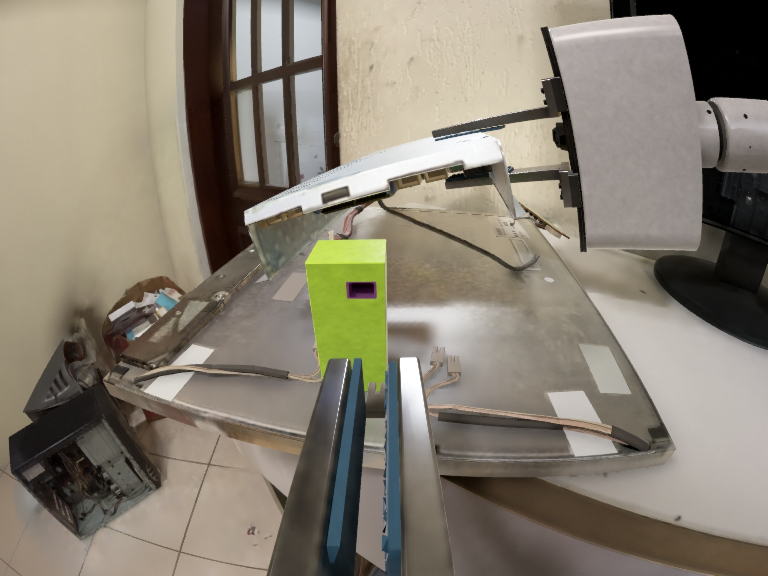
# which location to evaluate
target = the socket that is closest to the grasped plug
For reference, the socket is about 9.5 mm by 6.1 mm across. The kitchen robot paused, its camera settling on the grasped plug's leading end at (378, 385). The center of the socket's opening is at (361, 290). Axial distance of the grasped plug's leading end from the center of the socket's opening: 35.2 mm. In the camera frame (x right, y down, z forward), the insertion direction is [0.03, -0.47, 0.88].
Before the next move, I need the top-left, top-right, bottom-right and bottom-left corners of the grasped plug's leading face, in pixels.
(368, 381), (388, 381), (388, 389), (369, 389)
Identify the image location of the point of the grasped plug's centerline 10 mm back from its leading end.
(376, 407)
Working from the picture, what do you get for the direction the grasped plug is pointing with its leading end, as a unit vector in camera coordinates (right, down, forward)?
[0.04, -0.43, 0.90]
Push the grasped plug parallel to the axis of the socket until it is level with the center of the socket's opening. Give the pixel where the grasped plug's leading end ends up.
(382, 324)
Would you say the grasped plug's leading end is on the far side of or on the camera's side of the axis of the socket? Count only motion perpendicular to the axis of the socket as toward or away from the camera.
far side
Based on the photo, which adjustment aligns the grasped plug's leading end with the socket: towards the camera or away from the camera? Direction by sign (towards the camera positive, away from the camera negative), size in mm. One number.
14.3
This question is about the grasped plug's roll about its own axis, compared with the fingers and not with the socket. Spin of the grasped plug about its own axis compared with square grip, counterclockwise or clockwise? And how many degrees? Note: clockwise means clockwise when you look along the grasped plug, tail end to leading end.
0°
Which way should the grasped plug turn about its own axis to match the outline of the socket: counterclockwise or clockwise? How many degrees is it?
1° clockwise
